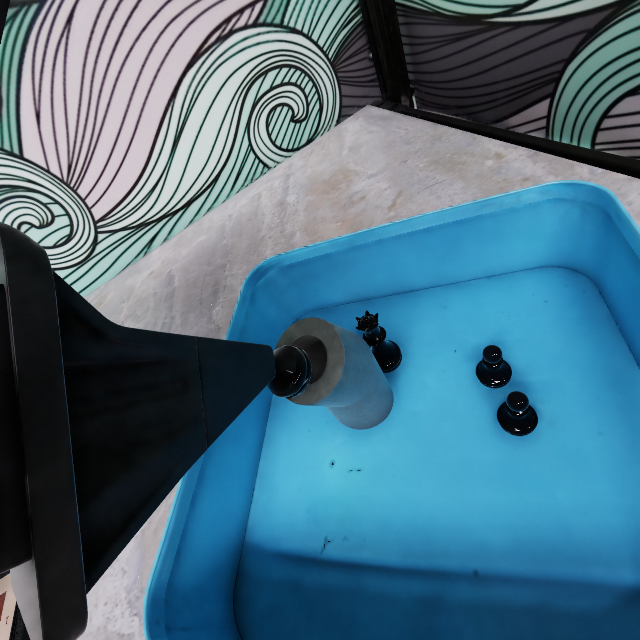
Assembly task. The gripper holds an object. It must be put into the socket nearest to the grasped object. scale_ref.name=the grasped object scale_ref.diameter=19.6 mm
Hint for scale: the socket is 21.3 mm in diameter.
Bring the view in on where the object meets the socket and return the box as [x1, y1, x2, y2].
[240, 320, 380, 460]
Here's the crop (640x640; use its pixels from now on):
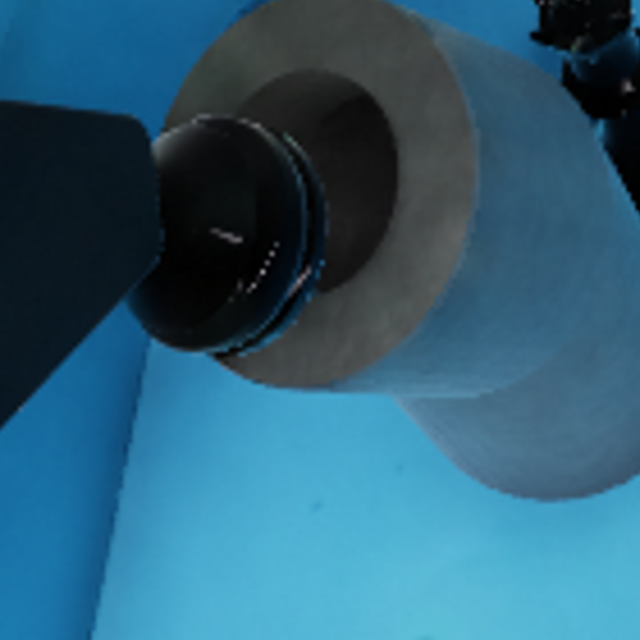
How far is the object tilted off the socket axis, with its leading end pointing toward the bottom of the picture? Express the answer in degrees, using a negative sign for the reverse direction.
1
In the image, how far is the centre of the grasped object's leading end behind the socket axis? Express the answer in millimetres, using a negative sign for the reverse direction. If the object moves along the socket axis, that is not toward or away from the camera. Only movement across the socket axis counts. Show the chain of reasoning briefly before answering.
Leading end at x=245, y=240, socket at x=300, y=182
Gap along the axis ≈ 10.6 mm
Pushed straight in, it lands at x=316, y=252
Its miss has a component of 29.9 px toward the viewer
Scale that way ≈ 8.89 px/mm
Offset = 29.9 / 8.89 = 3.4 mm
Answer: -3.4
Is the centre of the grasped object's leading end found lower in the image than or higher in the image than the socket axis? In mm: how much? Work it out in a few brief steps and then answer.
Leading end at x=245, y=240, socket at x=300, y=182
Gap along the axis ≈ 10.6 mm
Pushed straight in, it lands at x=316, y=252
Its miss has a component of 65.8 px toward the bottom of the picture
Scale that way ≈ 11.07 px/mm
Offset = 65.8 / 11.07 = 5.9 mm
Answer: lower, 5.9 mm
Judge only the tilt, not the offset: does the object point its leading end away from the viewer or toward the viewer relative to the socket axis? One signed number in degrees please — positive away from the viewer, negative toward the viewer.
-8
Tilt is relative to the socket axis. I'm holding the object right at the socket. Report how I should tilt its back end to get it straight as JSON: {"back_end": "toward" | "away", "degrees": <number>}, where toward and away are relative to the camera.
{"back_end": "toward", "degrees": 8}
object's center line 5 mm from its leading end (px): x=202, y=231
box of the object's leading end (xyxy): [166, 128, 331, 357]
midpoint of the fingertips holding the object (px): x=82, y=200
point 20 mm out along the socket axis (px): x=159, y=149
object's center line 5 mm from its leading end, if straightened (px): x=208, y=234
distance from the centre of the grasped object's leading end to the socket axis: 6.8 mm
